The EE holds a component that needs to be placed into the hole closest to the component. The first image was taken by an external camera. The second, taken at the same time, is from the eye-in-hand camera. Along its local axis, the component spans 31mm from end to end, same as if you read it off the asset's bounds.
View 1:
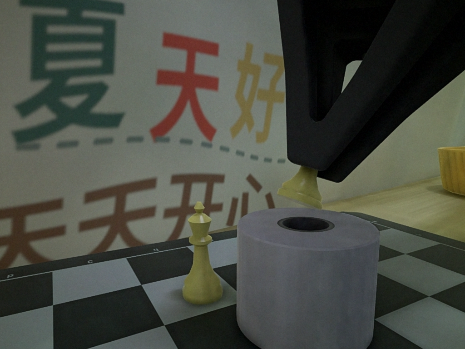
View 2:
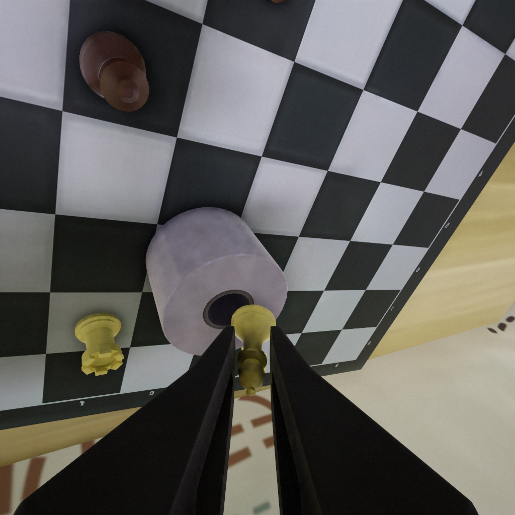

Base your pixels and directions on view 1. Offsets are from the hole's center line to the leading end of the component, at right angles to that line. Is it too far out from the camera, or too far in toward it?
Too far in toward the camera, 6 mm.

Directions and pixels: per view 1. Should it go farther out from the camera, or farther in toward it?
Farther out from the camera, 6 mm.

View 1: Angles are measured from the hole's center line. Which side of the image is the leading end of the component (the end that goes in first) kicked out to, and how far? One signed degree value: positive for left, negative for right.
16.9°

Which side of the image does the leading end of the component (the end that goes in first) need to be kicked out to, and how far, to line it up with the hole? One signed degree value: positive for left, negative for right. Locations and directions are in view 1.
-16.9°

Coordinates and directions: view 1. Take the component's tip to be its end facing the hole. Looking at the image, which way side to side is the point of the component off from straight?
Left

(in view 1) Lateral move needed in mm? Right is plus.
3 mm

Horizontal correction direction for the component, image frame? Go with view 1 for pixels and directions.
right

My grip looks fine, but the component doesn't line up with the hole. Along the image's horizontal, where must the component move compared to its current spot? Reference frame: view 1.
To the right of it.

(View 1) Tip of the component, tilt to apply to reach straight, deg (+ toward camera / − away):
-17.0°

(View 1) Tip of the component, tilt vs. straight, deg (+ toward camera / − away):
17.0°

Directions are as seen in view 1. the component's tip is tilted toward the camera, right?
yes
